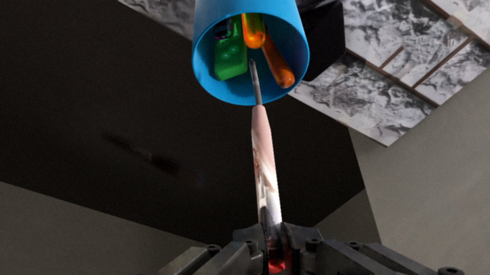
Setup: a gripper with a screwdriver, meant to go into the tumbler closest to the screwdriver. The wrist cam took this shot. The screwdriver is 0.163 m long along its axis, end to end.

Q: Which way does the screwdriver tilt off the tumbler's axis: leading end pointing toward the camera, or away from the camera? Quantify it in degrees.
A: Away, 1°
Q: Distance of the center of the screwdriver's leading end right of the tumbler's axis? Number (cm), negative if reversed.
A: 0.08
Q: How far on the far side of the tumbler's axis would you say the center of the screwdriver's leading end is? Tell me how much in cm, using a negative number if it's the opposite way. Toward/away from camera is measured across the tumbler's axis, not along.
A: -0.40
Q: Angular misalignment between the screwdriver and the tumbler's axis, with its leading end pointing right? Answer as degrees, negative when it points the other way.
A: 0
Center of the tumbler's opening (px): (250, 62)
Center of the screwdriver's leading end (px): (251, 59)
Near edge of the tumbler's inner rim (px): (245, 13)
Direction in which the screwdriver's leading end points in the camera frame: [-0.05, -0.71, 0.71]
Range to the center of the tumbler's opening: 33.8 cm
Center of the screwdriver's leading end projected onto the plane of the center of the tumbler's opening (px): (251, 57)
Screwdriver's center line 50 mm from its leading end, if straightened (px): (256, 107)
